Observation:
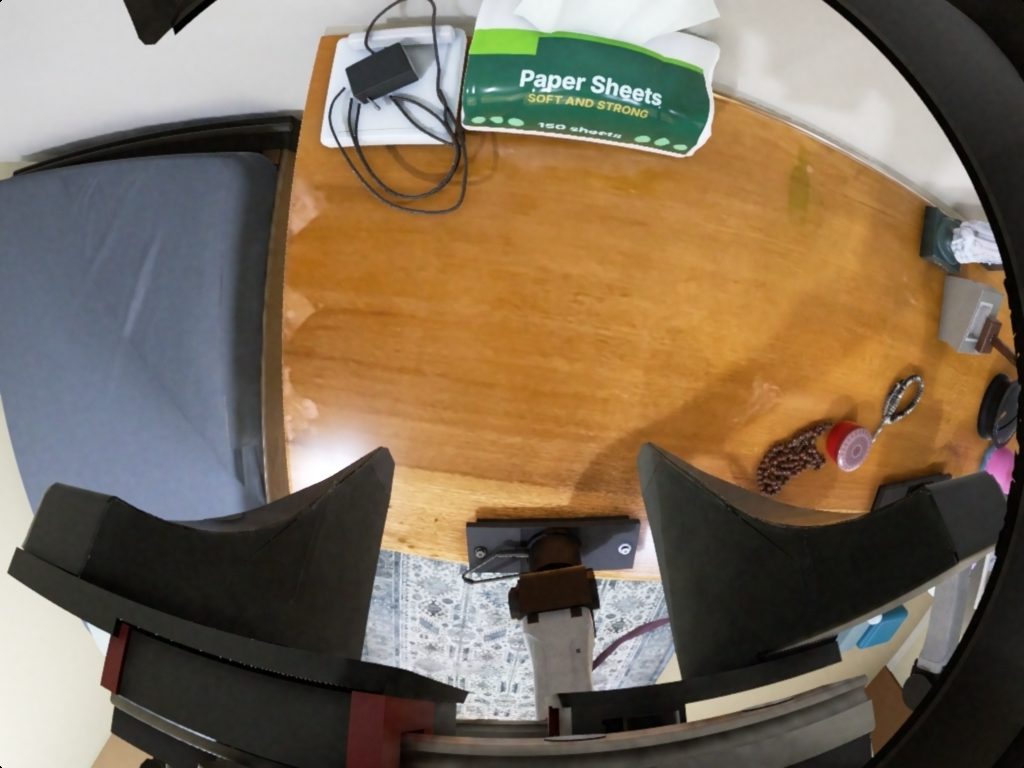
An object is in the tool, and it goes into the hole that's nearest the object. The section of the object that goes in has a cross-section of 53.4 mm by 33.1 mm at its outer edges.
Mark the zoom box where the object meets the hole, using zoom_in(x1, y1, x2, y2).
zoom_in(924, 290, 1024, 390)
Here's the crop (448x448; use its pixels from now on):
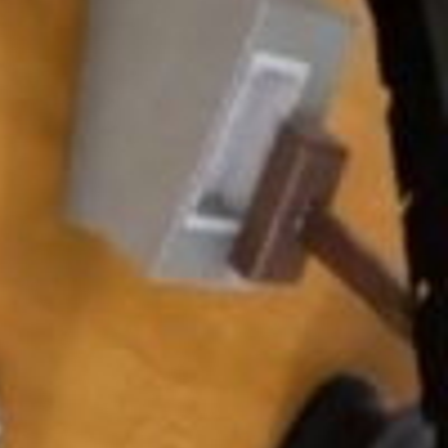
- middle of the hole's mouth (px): [248, 145]
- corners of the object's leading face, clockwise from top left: [279, 119], [327, 129], [272, 268], [223, 263]
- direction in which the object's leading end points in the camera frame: [0.11, -0.58, 0.81]
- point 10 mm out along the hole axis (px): [267, 161]
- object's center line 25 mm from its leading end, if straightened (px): [323, 238]
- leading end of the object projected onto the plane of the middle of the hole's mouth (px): [270, 190]

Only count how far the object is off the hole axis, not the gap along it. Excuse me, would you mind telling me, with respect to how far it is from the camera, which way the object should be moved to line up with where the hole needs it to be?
Nearer the camera

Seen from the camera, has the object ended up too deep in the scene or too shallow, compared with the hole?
Too deep

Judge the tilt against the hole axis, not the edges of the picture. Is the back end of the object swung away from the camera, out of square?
No

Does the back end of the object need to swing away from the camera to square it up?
Yes

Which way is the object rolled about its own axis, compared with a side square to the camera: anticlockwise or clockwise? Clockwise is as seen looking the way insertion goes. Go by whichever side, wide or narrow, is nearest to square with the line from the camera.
anticlockwise
